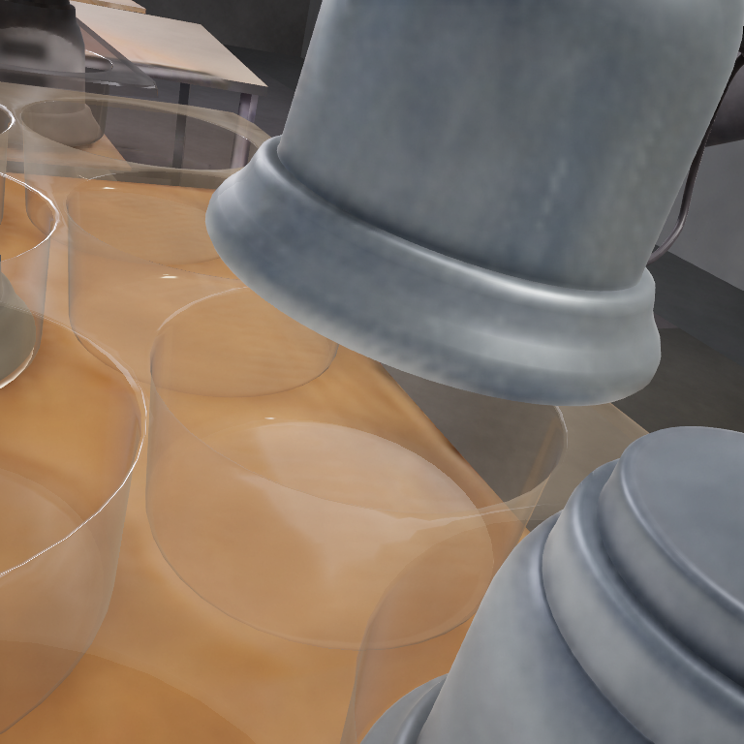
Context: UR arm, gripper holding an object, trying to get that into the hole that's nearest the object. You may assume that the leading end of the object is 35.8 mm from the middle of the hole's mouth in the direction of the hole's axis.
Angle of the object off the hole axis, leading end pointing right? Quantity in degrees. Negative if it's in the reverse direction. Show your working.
Leading end at (432, 279)
50 mm back along its center line: (529, 19)
If it were straight, that would be at (507, 12)
The difference has a component of 23.6 px right
At about 5.82 px/mm, that's 23.6 / 5.82 = 4.1 mm
Its top leans asin(4.1 / 50) = 5° that way, so its leading end points left
Answer: -5
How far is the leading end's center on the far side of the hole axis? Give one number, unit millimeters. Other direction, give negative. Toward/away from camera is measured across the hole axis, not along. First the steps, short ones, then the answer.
Leading end at (432, 279), hole at (363, 376)
Gap along the axis ≈ 35.8 mm
Pushed straight in, it lands at (391, 426)
Its miss has a component of 41.8 px to the near side
Scale that way ≈ 2.1 px/mm
Offset = 41.8 / 2.1 = 19.9 mm
Answer: -19.9
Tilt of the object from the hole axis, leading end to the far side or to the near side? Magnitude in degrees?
1° to the near side
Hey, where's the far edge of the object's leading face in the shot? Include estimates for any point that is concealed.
(442, 221)
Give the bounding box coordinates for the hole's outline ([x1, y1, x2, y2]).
[153, 287, 564, 510]
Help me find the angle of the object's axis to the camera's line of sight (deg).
72
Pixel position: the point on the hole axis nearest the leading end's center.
(397, 238)
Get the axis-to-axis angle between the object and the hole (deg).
5
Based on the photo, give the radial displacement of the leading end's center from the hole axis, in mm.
22.0
